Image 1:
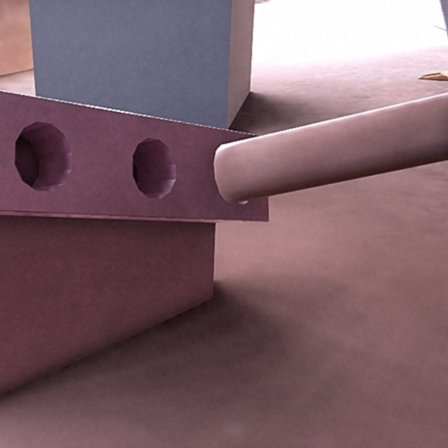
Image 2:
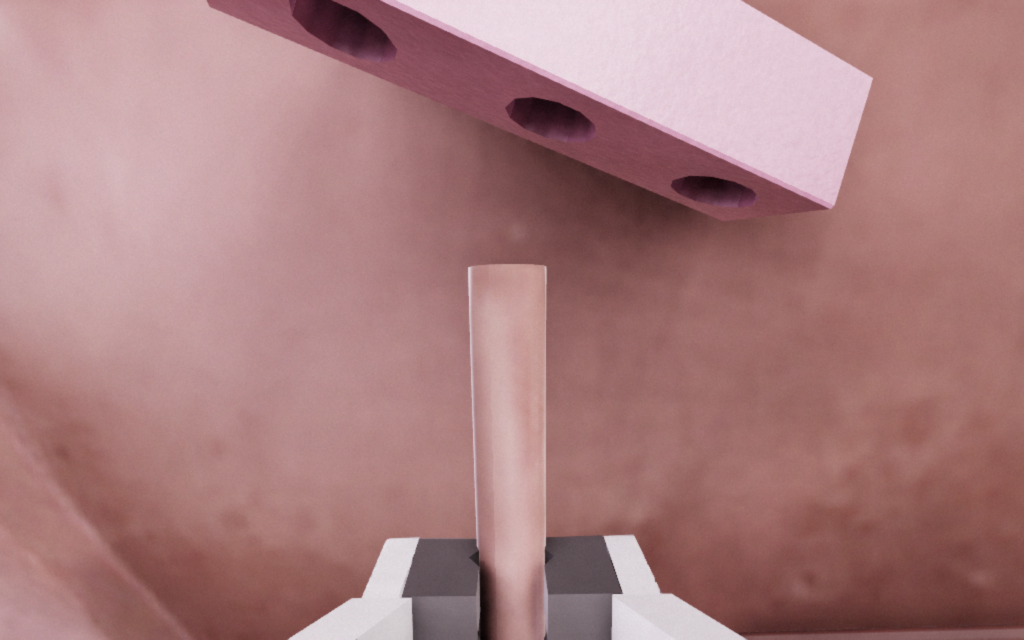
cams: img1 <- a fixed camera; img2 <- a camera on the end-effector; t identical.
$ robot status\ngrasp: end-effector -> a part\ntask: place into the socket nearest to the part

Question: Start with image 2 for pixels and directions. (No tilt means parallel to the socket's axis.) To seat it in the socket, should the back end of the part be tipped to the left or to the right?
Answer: left
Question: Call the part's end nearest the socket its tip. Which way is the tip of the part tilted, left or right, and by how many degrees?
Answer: Left, 17 degrees
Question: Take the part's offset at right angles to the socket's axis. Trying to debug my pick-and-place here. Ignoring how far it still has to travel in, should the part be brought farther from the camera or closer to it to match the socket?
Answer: Closer
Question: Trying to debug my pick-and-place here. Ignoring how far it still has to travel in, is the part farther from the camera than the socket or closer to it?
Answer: Farther
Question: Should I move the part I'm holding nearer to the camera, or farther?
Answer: I should move it nearer.
